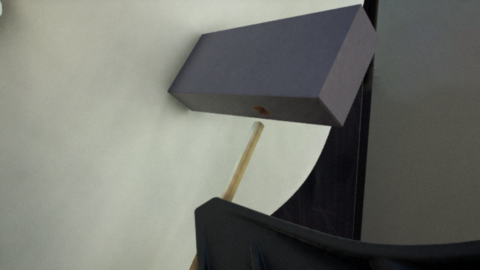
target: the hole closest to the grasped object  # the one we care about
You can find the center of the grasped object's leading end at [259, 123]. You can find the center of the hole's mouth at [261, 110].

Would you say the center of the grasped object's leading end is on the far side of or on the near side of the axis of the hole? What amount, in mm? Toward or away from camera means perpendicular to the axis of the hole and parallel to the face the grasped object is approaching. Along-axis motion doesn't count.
2 mm to the far side

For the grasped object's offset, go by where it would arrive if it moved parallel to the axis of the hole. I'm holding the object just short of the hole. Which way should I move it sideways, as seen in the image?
Left.

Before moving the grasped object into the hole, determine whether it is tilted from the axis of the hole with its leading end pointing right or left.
Left

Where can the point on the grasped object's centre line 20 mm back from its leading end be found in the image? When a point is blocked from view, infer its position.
[243, 161]

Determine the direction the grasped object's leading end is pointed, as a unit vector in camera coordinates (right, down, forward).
[0.39, -0.86, 0.33]

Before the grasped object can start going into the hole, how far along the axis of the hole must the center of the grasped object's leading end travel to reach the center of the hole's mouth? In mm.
6 mm
